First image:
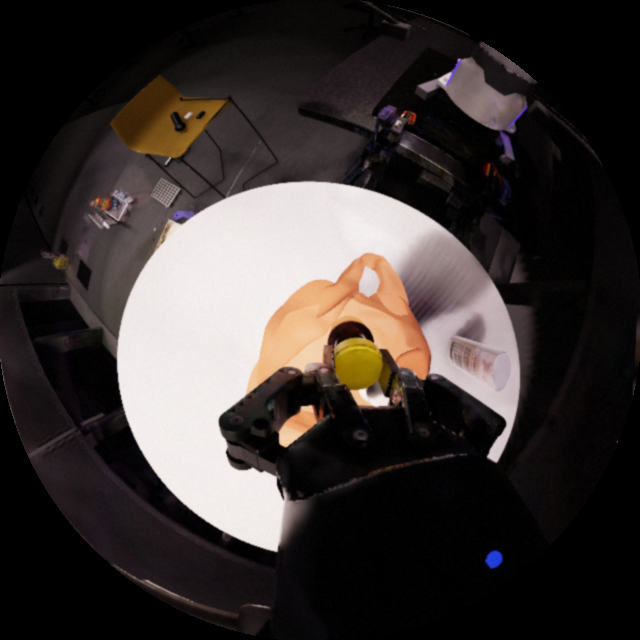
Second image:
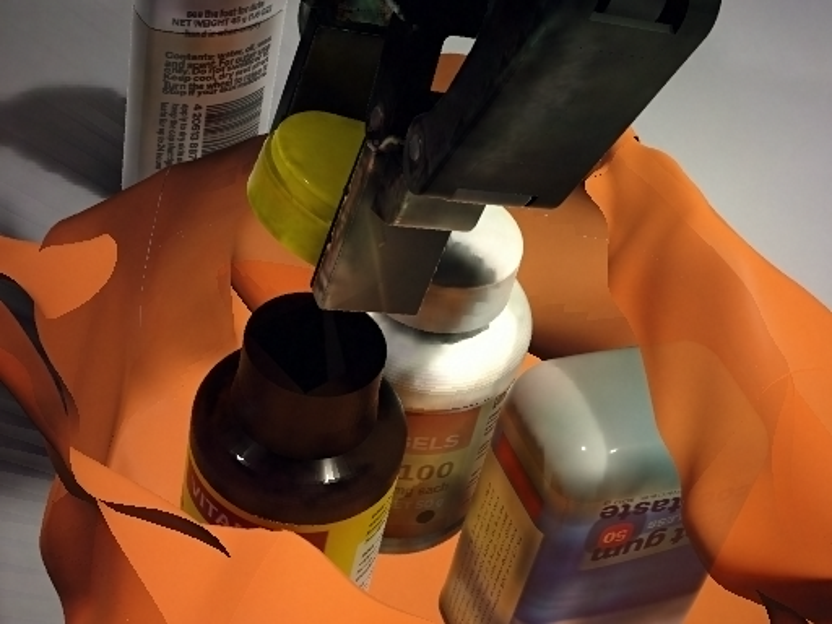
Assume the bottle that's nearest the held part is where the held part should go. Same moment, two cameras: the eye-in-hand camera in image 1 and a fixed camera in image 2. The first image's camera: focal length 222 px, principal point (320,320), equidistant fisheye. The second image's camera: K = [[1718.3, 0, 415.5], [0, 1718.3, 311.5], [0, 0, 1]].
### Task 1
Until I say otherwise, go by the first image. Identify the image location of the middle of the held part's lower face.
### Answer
(355,360)
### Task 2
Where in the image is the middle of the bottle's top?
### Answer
(352,350)
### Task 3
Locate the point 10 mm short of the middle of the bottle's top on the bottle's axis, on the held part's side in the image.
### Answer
(352,352)
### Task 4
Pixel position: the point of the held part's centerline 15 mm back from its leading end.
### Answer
(357,371)
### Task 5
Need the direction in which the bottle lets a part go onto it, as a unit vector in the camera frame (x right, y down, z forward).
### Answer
[0.09, -0.09, 0.99]
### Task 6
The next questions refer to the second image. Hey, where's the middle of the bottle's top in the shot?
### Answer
(315,343)
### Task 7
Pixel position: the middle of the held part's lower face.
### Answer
(337,222)
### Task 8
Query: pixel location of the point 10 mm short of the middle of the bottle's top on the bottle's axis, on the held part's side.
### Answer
(321,311)
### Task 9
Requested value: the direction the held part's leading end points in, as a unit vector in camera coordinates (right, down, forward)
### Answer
[-0.45, 0.74, 0.50]
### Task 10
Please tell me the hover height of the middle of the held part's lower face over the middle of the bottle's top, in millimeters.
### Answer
35.2 mm
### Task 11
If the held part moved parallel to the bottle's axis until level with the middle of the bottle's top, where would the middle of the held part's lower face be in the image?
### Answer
(314,340)
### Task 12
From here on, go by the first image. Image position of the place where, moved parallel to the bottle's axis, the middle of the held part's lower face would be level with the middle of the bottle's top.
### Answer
(352,350)
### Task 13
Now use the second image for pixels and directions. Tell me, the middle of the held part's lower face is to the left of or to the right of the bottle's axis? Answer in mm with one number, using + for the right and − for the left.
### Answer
-0.4
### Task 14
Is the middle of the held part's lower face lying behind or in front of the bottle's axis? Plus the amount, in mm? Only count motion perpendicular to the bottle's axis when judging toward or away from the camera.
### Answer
Behind, 0.6 mm
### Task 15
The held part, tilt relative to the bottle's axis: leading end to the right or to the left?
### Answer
Left
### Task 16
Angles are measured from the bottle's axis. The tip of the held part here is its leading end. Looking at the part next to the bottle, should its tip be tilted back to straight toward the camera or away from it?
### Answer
Its tip should be tilted back away from the camera.
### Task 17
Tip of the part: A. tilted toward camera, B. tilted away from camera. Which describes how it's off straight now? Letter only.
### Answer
A
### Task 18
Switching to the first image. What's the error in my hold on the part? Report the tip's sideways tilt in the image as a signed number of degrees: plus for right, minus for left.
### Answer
-3°
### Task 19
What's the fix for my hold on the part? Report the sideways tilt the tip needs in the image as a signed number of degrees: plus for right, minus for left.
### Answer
3°
